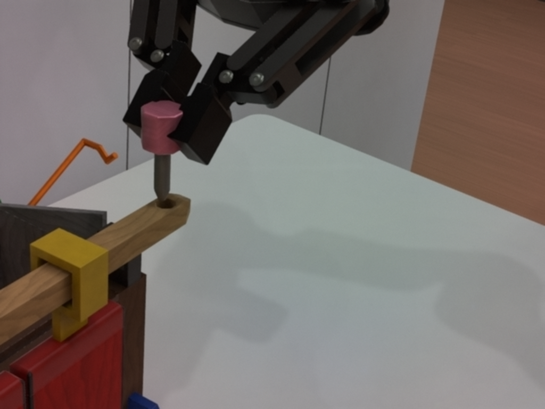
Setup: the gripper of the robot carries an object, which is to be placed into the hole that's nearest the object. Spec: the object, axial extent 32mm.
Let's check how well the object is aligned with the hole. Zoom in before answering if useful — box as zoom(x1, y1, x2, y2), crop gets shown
zoom(90, 110, 210, 230)
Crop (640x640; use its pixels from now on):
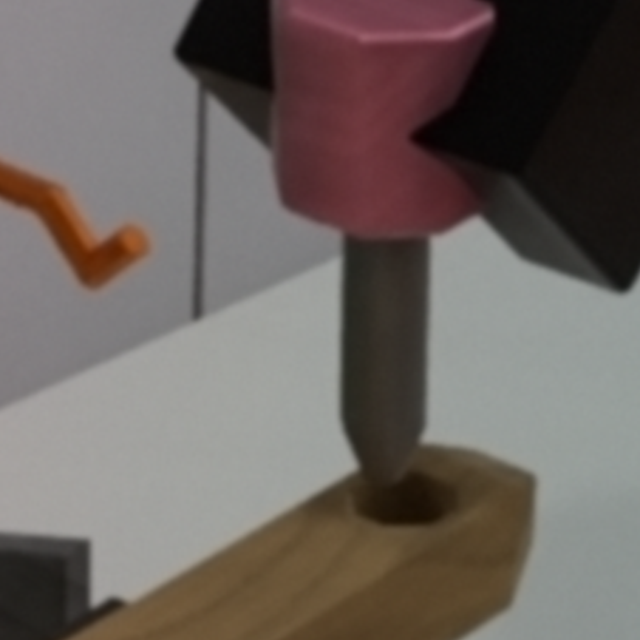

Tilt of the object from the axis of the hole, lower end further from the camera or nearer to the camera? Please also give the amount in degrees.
nearer, 1°

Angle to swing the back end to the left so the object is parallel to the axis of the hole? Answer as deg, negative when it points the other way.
-1

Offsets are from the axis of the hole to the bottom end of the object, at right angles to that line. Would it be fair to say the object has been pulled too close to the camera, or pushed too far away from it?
pulled

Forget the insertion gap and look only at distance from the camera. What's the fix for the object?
Move it away from the camera.
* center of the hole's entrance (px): (401, 500)
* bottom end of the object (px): (381, 479)
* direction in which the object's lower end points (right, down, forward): [-0.08, 0.87, 0.48]
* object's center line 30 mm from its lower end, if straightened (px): (399, 25)
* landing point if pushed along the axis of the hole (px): (379, 515)
